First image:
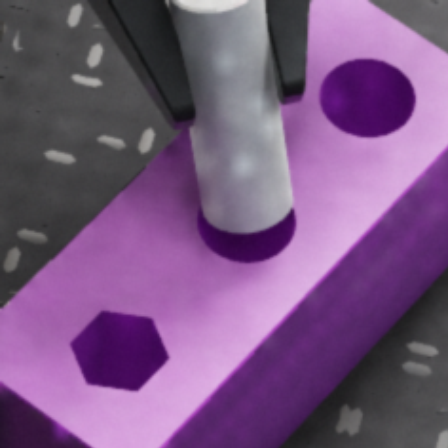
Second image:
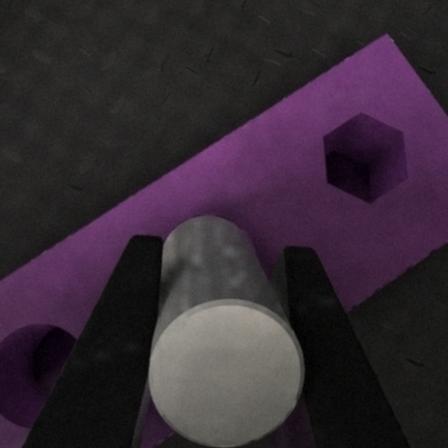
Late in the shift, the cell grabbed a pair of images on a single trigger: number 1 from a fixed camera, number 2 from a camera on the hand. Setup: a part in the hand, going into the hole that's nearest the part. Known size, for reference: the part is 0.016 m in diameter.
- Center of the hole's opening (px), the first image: [246, 221]
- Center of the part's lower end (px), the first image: [248, 205]
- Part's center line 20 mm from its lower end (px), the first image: [234, 117]
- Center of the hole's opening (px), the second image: [208, 262]
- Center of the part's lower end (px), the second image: [206, 260]
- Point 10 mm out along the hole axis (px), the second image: [207, 257]
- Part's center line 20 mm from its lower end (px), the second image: [213, 294]
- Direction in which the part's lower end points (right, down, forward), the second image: [-0.11, -0.16, 0.98]
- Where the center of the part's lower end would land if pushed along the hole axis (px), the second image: [207, 263]
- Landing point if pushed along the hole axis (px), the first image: [247, 220]

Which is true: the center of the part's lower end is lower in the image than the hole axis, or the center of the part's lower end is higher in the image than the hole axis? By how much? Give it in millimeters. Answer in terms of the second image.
0 mm

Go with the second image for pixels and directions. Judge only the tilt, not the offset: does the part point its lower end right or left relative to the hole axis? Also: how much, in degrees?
3 degrees left

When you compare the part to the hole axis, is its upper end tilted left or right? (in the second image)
Right

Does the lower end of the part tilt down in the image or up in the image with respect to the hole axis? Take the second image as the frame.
Up
